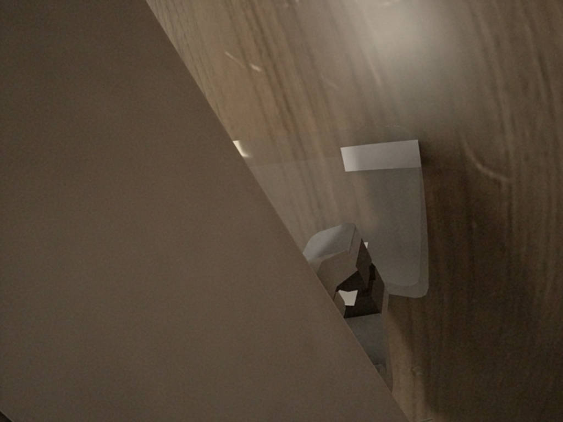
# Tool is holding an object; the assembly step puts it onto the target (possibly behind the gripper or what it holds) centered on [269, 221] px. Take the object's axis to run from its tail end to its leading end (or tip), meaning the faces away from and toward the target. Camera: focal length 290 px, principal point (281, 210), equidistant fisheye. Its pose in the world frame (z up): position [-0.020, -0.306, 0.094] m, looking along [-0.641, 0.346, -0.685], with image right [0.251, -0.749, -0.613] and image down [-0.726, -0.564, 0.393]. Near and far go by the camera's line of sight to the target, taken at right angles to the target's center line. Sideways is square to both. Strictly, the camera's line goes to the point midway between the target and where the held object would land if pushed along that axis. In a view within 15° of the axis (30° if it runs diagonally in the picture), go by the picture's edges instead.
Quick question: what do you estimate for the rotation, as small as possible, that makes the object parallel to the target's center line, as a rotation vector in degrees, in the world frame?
[1, 0, 0]

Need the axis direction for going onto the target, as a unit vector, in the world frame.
[0.00, 0.00, -1.00]

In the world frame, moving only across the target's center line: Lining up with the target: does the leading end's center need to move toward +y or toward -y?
-y

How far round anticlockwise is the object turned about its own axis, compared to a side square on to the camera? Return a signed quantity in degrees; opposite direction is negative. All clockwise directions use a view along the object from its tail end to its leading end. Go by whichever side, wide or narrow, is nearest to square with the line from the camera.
-22

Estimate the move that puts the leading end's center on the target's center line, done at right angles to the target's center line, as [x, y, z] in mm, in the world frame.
[-9.3, -7.7, 0.0]

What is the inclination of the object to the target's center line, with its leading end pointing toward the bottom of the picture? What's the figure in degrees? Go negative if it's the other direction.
1

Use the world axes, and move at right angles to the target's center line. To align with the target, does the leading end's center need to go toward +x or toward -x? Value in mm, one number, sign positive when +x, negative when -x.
-9

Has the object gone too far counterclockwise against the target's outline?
No

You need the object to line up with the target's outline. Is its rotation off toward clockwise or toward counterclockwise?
It's off toward clockwise.

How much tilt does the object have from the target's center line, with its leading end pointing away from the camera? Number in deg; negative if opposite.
-1

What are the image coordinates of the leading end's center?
(258, 200)

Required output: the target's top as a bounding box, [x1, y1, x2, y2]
[175, 138, 429, 300]

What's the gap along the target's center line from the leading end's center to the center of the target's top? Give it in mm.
3 mm

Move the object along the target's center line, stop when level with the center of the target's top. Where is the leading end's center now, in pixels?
(262, 198)

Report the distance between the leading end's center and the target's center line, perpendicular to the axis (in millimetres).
12 mm
